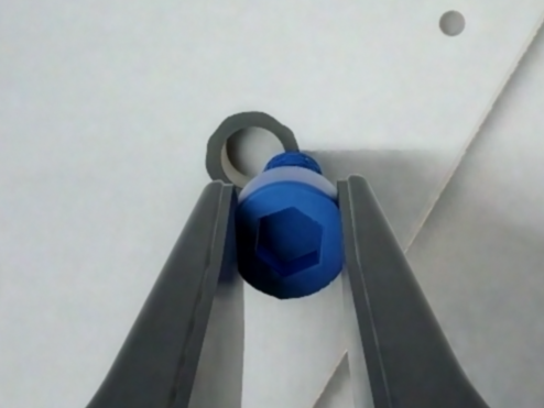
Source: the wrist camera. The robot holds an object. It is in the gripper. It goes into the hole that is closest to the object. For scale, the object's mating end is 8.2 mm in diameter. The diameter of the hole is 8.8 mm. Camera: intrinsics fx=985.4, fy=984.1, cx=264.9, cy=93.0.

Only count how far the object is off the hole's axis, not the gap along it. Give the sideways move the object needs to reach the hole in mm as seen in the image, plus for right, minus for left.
-5.3 mm

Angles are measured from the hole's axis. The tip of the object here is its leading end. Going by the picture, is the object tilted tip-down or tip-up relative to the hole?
tip-up

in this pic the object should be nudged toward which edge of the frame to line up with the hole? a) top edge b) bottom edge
a

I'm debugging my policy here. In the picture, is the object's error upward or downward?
Downward
